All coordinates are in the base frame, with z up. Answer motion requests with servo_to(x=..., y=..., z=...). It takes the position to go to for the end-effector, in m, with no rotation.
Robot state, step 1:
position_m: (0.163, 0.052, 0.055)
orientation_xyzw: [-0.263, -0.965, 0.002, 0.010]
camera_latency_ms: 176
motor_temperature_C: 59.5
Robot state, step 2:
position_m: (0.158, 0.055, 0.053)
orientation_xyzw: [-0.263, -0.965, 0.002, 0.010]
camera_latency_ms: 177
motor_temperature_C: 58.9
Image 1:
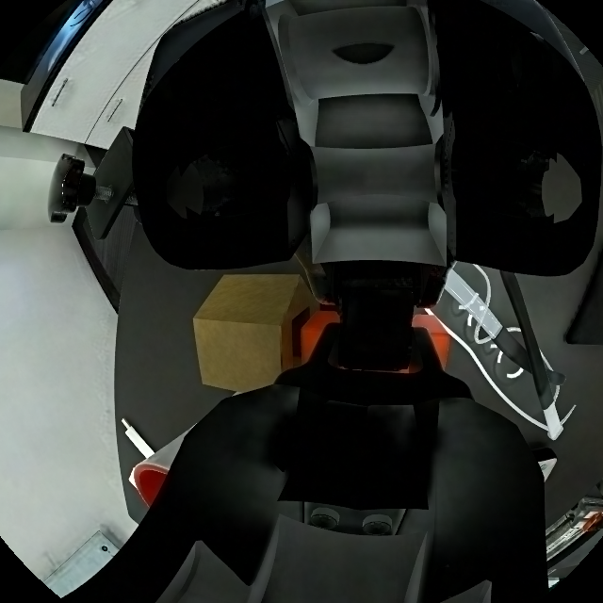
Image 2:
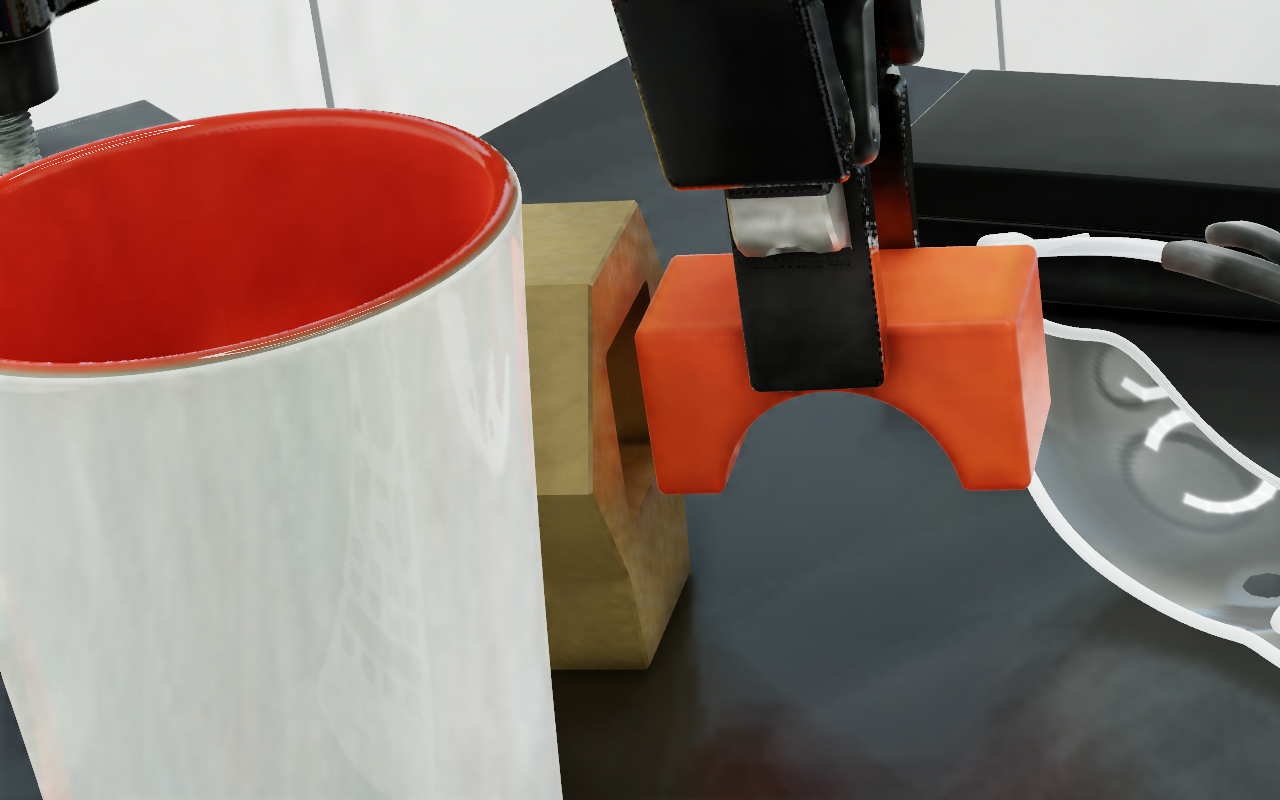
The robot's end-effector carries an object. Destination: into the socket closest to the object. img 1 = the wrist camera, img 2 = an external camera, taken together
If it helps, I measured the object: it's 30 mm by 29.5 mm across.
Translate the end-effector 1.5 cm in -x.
servo_to(x=0.143, y=0.055, z=0.053)
